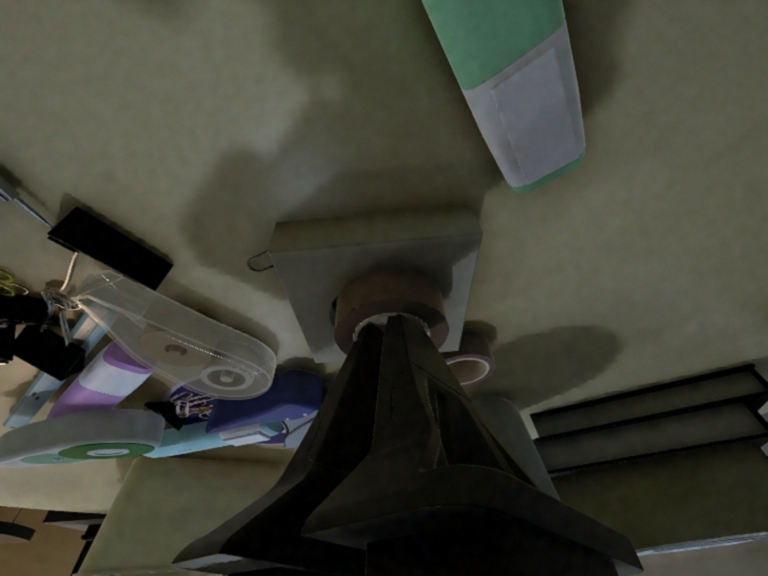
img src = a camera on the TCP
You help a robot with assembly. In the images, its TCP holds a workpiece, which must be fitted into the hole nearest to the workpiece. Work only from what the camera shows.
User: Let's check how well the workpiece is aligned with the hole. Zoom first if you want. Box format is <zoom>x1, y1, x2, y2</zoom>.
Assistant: <zoom>230, 150, 490, 410</zoom>
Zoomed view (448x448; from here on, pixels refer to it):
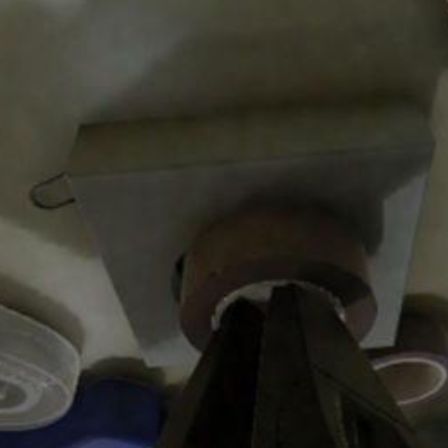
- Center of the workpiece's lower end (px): [275, 268]
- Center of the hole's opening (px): [260, 285]
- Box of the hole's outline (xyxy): [171, 222, 349, 335]
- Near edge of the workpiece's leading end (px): [270, 202]
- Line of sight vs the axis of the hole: 52°
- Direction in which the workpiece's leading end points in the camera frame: [-0.04, -0.72, 0.69]
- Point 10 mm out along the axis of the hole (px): [263, 320]
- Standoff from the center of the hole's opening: 1.3 mm
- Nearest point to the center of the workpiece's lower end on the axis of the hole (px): [260, 289]
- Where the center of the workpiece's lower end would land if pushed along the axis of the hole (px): [274, 264]

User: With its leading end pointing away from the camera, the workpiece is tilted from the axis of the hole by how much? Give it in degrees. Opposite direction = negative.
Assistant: 0

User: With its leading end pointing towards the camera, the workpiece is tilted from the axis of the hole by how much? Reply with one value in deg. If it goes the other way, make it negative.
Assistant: 0

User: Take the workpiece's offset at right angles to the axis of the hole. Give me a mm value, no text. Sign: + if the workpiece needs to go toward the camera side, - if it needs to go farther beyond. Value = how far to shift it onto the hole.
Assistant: -7.2

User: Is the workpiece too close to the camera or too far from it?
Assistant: Too close
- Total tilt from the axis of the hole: 1°
